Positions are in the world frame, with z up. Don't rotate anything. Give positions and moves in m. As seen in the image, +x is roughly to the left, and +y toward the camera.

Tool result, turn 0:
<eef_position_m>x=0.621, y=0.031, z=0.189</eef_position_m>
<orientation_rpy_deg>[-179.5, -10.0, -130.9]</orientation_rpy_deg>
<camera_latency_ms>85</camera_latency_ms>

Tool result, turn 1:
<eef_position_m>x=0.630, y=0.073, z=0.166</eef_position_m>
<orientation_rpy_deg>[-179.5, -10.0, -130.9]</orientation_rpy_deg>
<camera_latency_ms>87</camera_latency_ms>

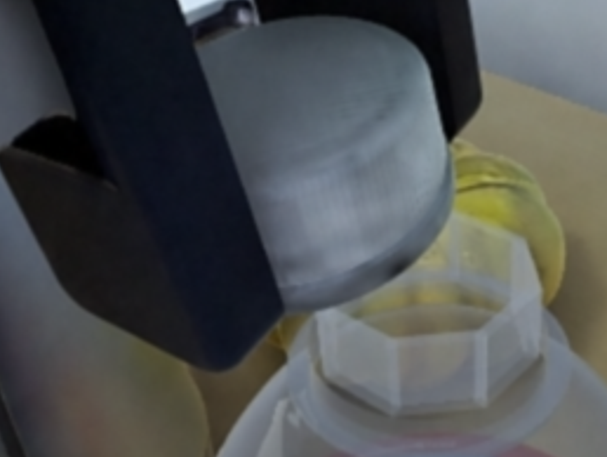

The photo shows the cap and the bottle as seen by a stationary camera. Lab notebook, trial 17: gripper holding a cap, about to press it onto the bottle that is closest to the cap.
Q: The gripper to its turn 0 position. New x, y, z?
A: x=0.621, y=0.031, z=0.189
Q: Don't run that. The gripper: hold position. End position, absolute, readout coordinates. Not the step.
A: x=0.630, y=0.073, z=0.166
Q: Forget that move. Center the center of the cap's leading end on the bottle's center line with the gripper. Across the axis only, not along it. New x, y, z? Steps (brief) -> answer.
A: Now at x=0.630, y=0.073, z=0.166
Move by x=-0.011, y=-0.001, z=0.000
x: 0.630 - 0.011 = 0.619
y: 0.073 - 0.001 = 0.072
z: 0.166 + 0.000 = 0.166
Answer: x=0.619, y=0.072, z=0.166
